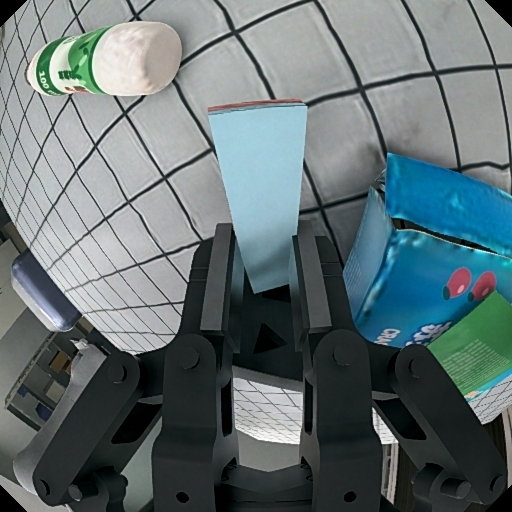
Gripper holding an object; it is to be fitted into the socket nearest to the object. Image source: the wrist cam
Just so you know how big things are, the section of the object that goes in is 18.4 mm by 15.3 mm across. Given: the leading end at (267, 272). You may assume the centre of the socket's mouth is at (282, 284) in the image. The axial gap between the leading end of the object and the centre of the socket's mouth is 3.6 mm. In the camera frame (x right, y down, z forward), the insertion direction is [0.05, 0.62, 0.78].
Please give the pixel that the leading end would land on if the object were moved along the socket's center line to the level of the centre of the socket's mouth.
(267, 277)
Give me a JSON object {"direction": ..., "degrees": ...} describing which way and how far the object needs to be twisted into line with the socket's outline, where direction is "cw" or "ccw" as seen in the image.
{"direction": "cw", "degrees": 30}
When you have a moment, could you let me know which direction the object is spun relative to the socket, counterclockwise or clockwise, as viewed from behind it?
Counterclockwise
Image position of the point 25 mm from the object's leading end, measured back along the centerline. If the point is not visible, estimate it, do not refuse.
(266, 244)
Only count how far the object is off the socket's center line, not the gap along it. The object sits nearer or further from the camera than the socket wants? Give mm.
Further, 3.4 mm.
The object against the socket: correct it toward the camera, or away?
toward the camera
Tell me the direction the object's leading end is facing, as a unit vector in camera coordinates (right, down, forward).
[0.06, 0.44, 0.89]
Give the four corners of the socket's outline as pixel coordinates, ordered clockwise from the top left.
(265, 265), (306, 272), (300, 304), (255, 295)
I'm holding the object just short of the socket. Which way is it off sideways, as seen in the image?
Left.
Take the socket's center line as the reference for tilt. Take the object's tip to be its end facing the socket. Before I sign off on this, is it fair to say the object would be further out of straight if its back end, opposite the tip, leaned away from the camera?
No
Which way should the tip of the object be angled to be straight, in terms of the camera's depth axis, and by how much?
Toward the camera, 12°
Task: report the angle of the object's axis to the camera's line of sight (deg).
22
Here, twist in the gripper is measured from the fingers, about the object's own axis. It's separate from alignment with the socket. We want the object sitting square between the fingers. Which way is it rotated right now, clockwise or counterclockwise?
Right now it's rotated counterclockwise, by 15°.
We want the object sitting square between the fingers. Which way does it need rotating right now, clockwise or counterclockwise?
It needs rotating clockwise, by 15°.
